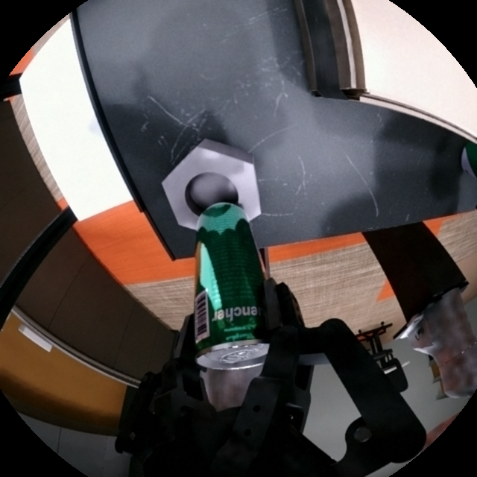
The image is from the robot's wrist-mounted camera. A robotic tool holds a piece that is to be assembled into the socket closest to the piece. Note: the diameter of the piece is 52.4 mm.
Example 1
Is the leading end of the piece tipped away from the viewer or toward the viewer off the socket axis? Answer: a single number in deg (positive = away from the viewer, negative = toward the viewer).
3

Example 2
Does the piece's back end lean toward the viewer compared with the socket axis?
yes

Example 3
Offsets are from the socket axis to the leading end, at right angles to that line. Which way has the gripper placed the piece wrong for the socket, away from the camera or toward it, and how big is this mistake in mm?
Away from the camera, 19.2 mm.

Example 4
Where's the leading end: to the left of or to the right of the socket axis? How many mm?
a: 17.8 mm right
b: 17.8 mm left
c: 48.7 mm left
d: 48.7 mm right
a

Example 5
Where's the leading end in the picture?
[223, 222]

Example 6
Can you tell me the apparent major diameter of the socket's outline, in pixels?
54

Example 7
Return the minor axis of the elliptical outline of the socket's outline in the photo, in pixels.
47

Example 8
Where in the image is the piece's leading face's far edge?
[218, 240]

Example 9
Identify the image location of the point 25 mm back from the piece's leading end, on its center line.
[225, 238]

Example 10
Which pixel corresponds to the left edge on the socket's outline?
[184, 191]

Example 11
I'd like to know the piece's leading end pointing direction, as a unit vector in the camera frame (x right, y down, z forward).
[-0.13, -0.64, 0.76]

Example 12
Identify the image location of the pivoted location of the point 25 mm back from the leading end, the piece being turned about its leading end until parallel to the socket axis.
[220, 238]

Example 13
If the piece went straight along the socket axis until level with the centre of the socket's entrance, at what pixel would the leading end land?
[224, 217]
